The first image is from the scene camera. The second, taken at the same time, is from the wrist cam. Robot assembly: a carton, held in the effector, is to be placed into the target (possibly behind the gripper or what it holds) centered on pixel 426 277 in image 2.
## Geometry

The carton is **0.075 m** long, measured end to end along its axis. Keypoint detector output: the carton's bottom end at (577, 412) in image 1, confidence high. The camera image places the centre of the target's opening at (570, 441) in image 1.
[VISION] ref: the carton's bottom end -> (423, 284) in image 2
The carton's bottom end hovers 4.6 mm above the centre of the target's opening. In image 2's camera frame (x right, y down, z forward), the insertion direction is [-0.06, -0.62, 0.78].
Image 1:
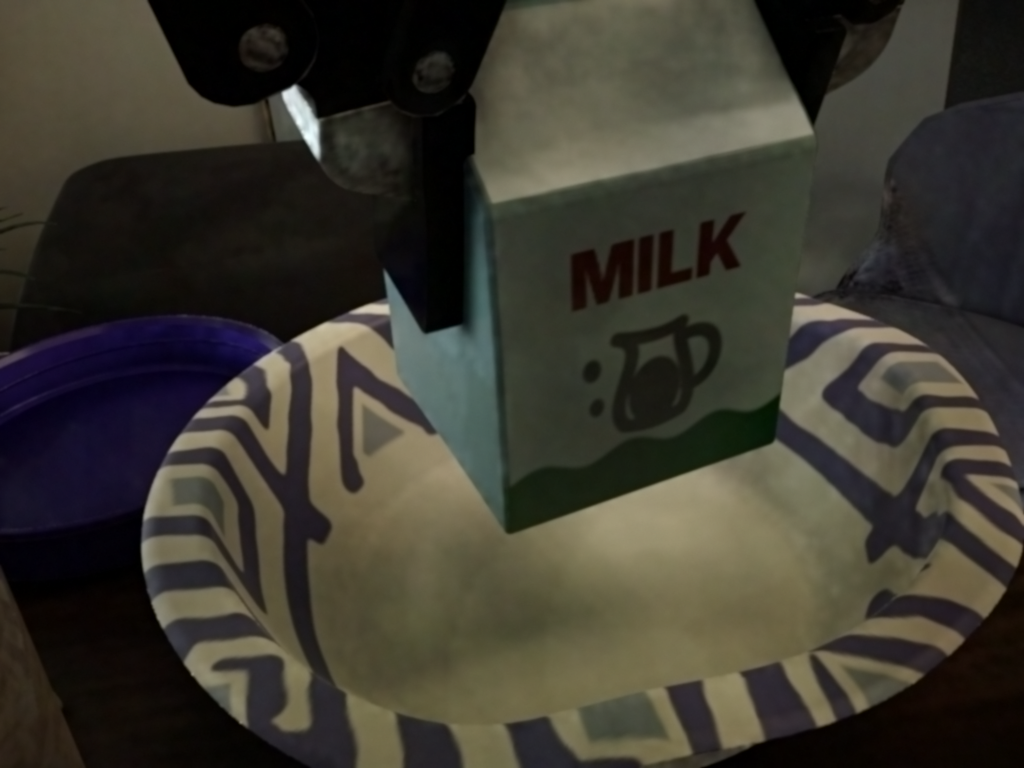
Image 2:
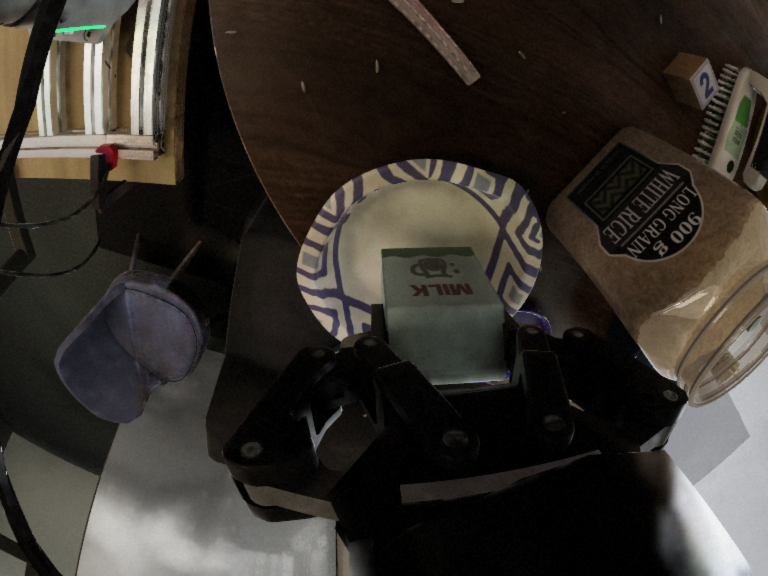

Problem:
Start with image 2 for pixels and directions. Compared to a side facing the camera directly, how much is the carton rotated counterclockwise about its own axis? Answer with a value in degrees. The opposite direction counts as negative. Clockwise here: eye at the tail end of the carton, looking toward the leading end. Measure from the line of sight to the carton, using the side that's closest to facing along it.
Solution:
-15
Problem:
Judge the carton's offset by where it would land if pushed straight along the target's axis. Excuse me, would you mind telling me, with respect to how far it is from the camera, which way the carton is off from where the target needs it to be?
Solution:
Too far from the camera
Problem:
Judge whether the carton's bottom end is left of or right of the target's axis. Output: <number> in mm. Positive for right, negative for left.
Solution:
-2.4
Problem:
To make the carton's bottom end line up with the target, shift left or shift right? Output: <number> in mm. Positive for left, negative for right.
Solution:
-2.4
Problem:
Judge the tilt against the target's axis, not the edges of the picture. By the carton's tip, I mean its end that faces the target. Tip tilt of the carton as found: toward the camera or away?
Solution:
As found, the tip is tilted 4° away from the camera.
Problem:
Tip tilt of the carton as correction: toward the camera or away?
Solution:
As correction, the tip should be tilted 4° toward the camera.
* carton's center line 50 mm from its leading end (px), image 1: (576, 147)
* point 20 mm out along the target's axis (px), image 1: (564, 343)
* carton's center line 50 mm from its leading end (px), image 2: (438, 342)
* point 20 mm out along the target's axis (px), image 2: (431, 299)
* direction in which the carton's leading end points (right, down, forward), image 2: [-0.05, -0.56, 0.82]
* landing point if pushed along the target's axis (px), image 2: (422, 279)
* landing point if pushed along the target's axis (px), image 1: (578, 434)
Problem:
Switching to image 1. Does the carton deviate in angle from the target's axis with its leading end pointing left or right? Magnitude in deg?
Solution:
left, 3 degrees
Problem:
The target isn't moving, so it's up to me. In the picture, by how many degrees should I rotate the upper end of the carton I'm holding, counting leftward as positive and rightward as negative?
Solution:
3°
